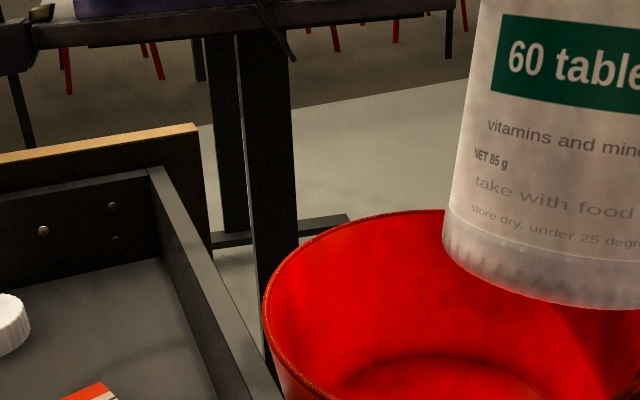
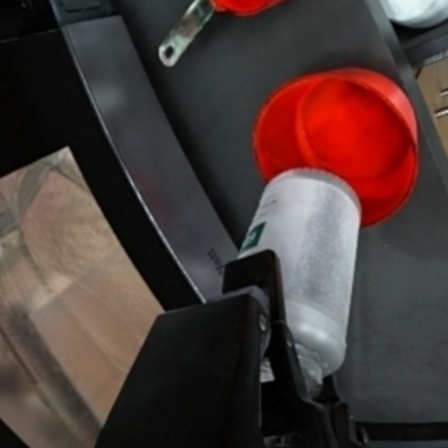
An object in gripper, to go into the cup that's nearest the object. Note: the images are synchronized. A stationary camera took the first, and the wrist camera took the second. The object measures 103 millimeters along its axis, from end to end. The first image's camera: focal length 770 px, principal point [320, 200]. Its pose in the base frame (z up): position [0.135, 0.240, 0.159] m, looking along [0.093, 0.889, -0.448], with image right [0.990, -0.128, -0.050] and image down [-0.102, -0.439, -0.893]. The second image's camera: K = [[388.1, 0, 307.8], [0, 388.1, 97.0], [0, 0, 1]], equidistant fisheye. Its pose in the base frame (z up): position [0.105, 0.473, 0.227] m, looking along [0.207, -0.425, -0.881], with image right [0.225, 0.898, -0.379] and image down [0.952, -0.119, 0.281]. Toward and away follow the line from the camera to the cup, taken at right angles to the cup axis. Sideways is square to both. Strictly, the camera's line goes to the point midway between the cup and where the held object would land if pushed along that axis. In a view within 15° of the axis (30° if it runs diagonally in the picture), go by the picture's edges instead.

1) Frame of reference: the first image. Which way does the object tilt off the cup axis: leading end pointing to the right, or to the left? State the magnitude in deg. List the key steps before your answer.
Leading end at [555, 268]
50 mm back along its center line: [599, 46]
If it were straight, that would be at [577, 54]
The difference has a component of 26.4 px to the right
At about 5.14 px/mm, that's 26.4 / 5.14 = 5.1 mm
Its back end leans asin(5.1 / 50) = 6° that way, so its leading end points to the left
=> 6 degrees left
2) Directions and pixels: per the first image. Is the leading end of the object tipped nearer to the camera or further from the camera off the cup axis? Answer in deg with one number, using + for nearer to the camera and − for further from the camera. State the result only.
13
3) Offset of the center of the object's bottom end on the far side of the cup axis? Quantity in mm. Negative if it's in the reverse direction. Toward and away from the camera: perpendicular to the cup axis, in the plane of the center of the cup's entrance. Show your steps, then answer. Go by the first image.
The first image: leading end at [555, 268], cup at [451, 300]
The second image: leading end at [312, 204], cup at [329, 158]
Let g be the gap along the axis, d the offset away from the first image's camera, and s the offset to the right in the first image
s ≈ 23.4 mm
In the first image it looks 8.3 mm out along the axis: 0.83 g + 0.56 d - 0.04 s = 8.3
In the second image it looks 8.3 mm across the axis (right is positive): 0.9 d + 0.43 s = 8.3
Solving: g = 12.4 mm, d = -2.0 mm
=> -2.0
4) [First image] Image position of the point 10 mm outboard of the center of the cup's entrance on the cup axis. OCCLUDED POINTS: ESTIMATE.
[452, 265]
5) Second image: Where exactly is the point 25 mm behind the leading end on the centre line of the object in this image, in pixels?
[303, 237]
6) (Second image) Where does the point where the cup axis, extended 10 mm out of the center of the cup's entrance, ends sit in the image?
[323, 166]
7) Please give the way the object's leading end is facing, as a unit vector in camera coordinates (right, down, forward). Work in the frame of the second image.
[0.17, -0.42, 0.89]
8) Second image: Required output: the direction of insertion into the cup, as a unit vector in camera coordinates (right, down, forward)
[0.38, -0.28, 0.88]
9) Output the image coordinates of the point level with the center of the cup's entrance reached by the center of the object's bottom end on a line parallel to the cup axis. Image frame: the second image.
[320, 193]
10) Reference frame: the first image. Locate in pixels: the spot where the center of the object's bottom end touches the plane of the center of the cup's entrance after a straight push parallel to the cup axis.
[550, 314]
